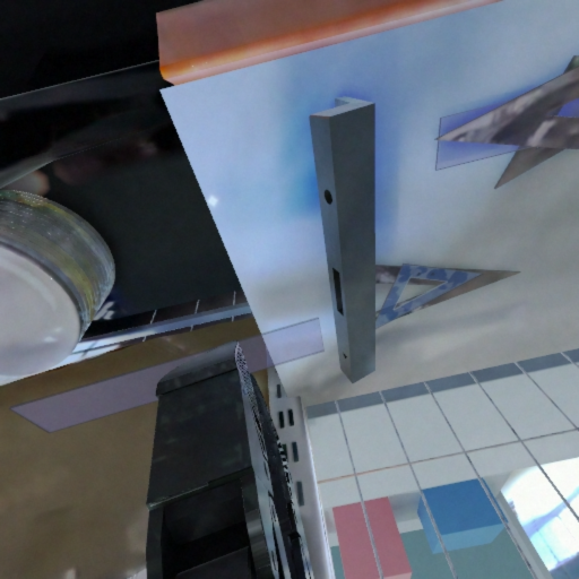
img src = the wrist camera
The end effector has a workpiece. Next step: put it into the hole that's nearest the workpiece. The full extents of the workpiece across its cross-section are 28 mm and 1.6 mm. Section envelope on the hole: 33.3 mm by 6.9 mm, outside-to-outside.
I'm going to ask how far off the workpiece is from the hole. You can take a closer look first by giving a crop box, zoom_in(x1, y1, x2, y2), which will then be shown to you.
zoom_in(200, 210, 420, 430)
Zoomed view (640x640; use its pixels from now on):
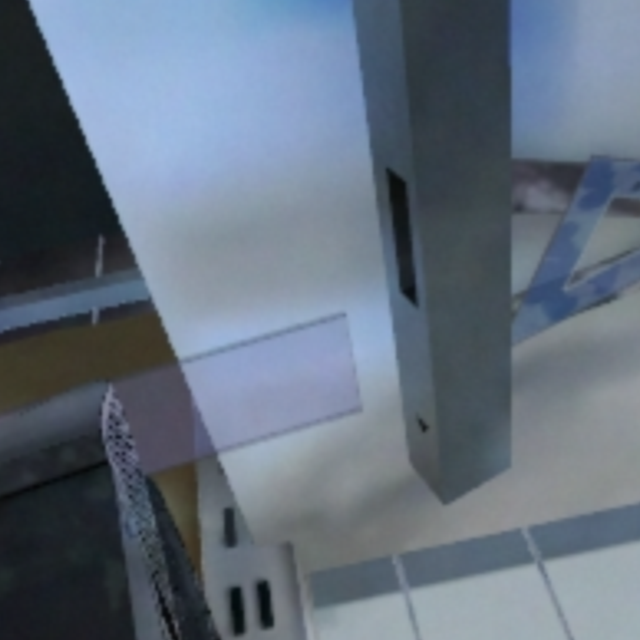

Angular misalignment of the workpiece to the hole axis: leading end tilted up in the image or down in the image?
Down

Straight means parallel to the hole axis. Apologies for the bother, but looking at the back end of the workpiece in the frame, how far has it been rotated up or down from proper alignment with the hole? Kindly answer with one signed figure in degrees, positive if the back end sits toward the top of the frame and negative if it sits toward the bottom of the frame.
+10°

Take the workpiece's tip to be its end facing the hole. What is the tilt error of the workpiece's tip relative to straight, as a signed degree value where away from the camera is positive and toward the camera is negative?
-10°

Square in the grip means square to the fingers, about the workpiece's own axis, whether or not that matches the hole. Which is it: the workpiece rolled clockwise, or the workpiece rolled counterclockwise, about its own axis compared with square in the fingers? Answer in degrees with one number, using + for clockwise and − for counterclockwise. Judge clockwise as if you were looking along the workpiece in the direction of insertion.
2
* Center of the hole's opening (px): [402, 241]
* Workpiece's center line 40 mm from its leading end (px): [149, 424]
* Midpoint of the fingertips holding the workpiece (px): [87, 432]
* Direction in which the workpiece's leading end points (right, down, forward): [0.96, -0.27, 0.05]
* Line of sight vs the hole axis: 67 degrees
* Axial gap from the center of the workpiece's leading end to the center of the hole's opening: 21.4 mm
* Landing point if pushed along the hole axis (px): [447, 316]
